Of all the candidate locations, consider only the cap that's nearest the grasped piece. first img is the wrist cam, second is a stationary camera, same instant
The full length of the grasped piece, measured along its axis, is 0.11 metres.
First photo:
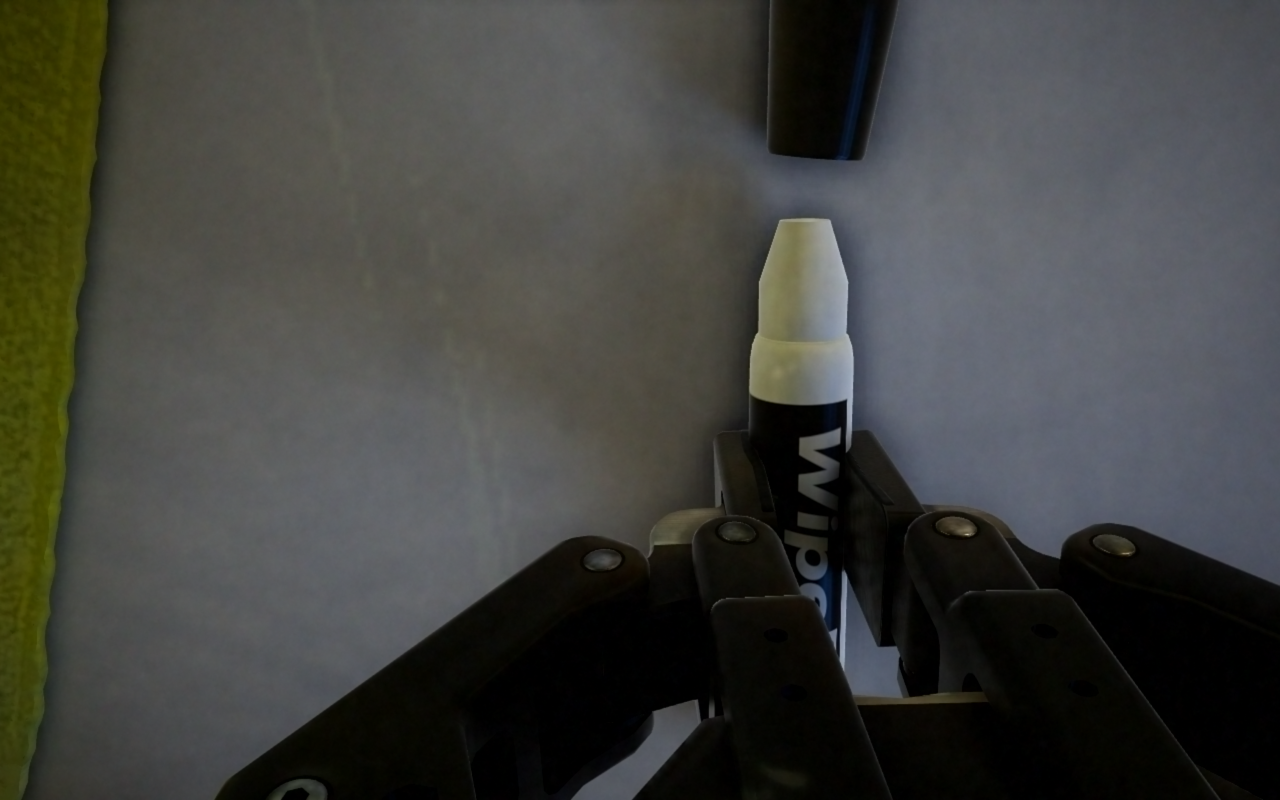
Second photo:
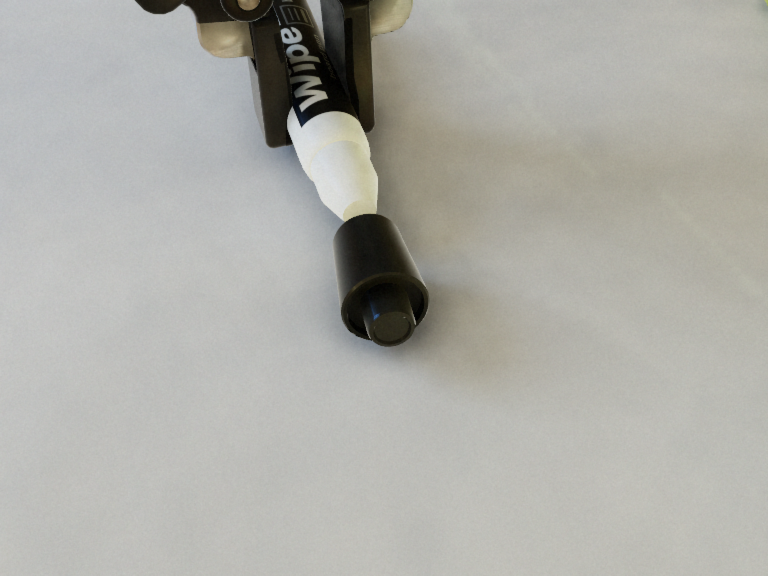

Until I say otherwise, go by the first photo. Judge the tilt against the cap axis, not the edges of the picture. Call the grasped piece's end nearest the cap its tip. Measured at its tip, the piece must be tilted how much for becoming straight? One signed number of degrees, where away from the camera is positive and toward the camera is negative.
-3°
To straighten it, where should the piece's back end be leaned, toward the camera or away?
It should be leaned away from the camera.
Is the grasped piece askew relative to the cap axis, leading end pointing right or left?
left
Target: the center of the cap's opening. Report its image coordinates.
[815, 153]
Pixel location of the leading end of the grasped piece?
[804, 220]
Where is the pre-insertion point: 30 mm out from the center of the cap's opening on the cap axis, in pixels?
[792, 337]
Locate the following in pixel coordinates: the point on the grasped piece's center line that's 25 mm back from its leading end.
[800, 371]
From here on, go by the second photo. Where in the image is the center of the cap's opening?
[366, 241]
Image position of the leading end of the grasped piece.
[359, 213]
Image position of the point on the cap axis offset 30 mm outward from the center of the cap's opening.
[344, 166]
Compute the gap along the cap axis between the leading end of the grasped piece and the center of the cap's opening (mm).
10.4
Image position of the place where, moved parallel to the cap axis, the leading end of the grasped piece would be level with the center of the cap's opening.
[367, 240]
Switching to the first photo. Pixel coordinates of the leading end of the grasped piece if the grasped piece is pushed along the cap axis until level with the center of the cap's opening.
[812, 153]
